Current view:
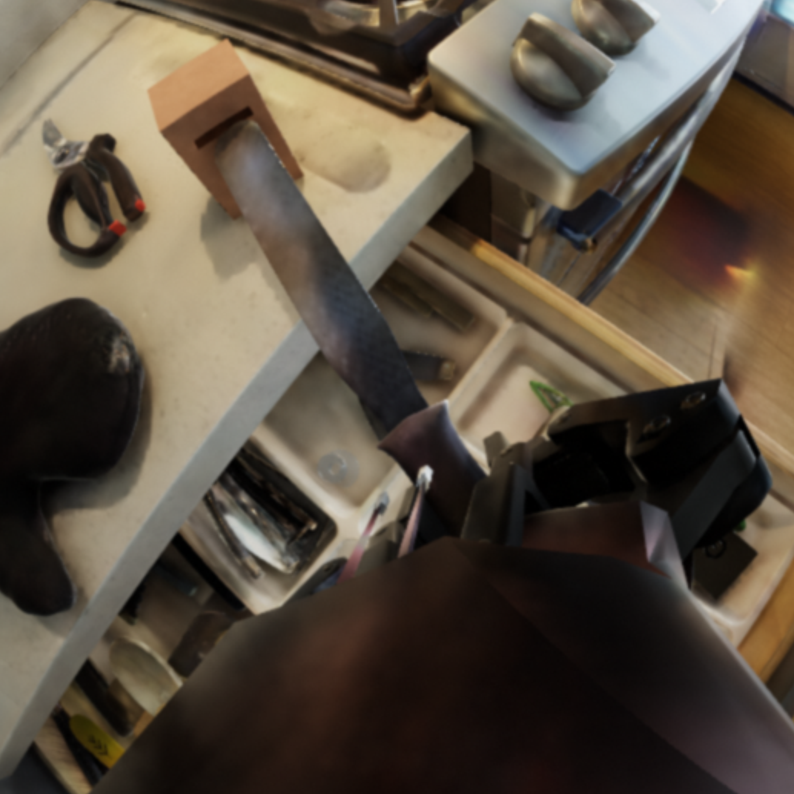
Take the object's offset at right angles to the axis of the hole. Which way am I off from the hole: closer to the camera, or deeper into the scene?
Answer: Deeper into the scene.
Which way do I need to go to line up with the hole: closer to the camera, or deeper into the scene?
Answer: Closer to the camera.
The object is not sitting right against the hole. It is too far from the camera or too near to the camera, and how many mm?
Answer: Too far from the camera, by 1.4 mm.
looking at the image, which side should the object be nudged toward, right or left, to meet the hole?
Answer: left
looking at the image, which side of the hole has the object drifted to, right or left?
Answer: right
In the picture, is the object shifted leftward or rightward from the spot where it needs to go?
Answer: It's shifted rightward.
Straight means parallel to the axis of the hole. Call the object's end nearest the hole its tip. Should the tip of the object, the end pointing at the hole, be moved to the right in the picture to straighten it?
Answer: Yes
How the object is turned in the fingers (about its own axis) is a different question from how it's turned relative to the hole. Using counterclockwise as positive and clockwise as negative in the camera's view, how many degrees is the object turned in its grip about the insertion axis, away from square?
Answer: +4.9°
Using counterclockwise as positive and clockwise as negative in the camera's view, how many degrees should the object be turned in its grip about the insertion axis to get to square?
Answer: -4.9°
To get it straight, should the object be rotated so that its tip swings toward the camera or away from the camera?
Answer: Away from the camera
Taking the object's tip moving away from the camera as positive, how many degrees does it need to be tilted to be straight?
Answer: 11.3°
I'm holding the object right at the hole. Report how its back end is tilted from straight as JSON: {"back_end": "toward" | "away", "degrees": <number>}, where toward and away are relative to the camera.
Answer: {"back_end": "away", "degrees": 11.3}
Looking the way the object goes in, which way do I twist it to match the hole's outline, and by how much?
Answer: Clockwise, 13.7°
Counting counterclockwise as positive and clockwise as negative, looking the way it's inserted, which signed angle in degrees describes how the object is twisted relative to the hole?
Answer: 13.7°
